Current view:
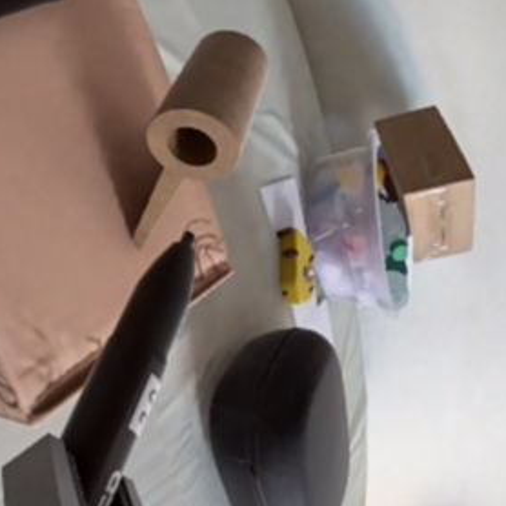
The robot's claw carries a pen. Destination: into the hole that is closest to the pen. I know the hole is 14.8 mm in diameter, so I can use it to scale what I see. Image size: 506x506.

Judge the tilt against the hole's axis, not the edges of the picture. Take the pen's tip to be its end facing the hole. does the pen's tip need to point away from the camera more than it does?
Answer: no
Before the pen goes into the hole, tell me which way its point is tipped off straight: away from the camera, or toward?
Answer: Away
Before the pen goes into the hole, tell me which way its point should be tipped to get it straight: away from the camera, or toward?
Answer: Toward
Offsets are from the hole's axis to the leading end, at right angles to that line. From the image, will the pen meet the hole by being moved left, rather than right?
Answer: Yes
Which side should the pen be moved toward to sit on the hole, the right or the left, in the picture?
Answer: left
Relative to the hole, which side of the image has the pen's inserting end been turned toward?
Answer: Right
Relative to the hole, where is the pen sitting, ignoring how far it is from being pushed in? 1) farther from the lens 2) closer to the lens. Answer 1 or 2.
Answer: 1
